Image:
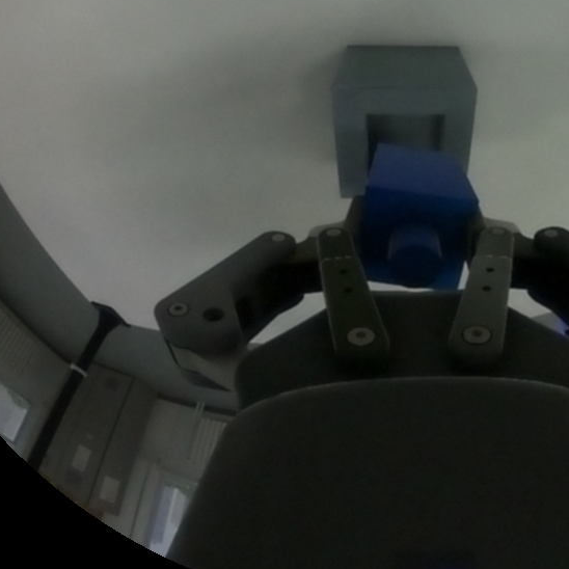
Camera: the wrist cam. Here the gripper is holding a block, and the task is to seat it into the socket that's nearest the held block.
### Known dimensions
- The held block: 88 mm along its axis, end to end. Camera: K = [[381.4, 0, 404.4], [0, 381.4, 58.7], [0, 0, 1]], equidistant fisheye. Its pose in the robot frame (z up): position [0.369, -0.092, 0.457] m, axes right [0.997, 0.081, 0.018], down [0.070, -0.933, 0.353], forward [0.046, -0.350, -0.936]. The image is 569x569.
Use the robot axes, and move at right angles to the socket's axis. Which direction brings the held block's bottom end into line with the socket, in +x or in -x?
-x
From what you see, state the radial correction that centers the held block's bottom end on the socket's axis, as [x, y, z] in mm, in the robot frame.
[-3.4, -0.6, 0.0]
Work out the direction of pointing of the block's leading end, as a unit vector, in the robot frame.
[0.05, -0.33, -0.94]
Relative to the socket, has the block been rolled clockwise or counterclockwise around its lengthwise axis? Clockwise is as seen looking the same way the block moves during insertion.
clockwise
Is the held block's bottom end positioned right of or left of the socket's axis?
right
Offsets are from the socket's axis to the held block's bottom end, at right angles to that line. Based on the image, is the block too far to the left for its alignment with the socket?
No
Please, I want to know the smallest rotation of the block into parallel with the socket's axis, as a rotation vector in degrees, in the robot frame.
[19, 3, 0]
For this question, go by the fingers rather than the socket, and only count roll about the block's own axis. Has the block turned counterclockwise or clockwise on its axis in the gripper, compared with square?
clockwise
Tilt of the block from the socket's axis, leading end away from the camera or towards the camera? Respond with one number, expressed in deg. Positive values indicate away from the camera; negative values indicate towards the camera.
19.6
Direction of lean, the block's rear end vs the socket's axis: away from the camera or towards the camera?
towards
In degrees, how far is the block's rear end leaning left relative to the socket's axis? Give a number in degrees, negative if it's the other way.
0.4
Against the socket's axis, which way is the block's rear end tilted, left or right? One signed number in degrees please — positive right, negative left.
-0.4
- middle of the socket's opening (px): x=404, y=148
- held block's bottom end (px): x=411, y=185
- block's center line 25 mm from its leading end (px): x=412, y=201
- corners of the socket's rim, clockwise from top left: x=364, y=113, x=445, y=114, x=440, y=178, x=366, y=177
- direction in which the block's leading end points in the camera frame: [0.00, -0.02, 1.00]
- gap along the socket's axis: 39.1 mm
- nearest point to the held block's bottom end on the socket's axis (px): x=405, y=185
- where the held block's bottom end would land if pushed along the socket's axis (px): x=409, y=147
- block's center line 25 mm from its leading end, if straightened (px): x=413, y=215
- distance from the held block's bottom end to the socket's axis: 3.5 mm
